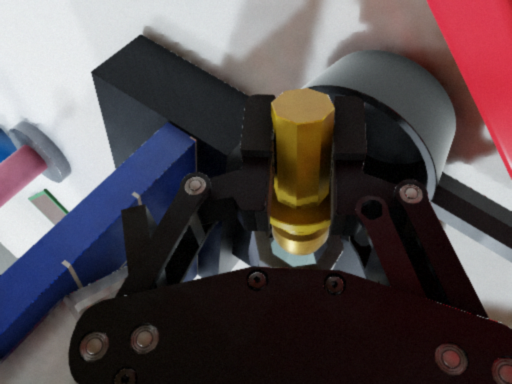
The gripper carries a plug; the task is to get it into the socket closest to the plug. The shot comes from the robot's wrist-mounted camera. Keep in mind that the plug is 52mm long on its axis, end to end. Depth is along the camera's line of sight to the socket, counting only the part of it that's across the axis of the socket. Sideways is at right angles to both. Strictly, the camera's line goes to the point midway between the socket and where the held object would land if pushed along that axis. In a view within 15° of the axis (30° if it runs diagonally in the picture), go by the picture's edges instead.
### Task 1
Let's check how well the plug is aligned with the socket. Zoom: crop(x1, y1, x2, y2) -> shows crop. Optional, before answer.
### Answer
crop(190, 60, 440, 310)
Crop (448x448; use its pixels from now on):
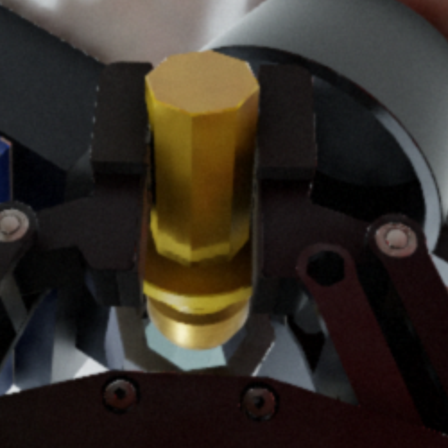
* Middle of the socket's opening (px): [194, 318]
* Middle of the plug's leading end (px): [197, 319]
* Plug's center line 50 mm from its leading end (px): [201, 91]
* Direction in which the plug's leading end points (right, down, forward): [0.05, 0.71, 0.70]
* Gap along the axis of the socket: 3.6 mm
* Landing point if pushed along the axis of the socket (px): [194, 328]
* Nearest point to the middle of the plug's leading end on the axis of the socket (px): [198, 309]
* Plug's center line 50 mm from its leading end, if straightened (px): [261, 148]
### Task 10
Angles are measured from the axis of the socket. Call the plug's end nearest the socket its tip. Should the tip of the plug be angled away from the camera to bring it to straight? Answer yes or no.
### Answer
yes
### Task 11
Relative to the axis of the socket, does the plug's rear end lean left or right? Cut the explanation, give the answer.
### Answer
Left
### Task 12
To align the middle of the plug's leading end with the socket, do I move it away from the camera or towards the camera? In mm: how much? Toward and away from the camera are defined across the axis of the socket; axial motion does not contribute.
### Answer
Away, 2.0 mm
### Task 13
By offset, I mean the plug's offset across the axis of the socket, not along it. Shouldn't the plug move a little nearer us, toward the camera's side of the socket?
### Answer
No
